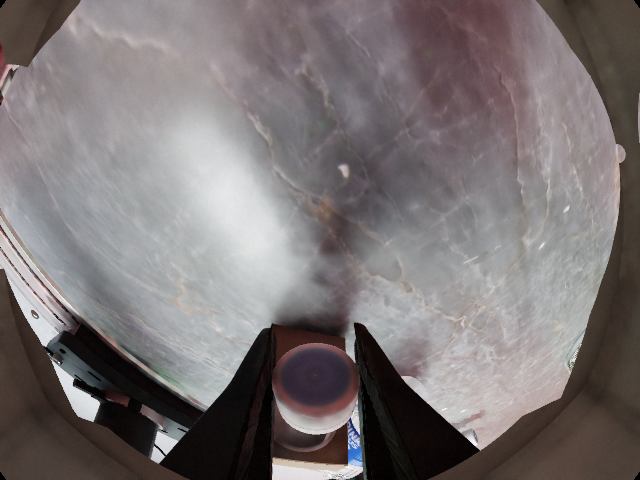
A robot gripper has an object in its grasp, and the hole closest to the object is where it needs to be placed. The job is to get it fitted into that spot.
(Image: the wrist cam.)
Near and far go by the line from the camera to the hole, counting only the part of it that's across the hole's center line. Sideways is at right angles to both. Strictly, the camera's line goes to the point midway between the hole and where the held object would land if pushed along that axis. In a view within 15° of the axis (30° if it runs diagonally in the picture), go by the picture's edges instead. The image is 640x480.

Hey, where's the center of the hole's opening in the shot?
(301, 417)

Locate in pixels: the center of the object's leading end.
(316, 398)

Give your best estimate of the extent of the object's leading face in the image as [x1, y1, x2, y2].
[277, 366, 355, 434]

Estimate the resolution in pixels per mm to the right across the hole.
2.1

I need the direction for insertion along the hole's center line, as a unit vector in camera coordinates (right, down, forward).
[-0.26, 0.82, 0.51]

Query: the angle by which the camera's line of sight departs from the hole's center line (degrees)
24°

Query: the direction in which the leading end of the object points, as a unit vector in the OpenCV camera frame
[0.01, 0.84, 0.54]

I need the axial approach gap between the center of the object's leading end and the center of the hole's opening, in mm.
27.4 mm

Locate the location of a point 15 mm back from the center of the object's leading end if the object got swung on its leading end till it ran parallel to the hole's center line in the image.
(327, 381)

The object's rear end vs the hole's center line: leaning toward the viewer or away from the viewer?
toward

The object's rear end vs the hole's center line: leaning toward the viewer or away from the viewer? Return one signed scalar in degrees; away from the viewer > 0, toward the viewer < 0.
-8

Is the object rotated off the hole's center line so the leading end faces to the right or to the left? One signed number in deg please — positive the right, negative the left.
13
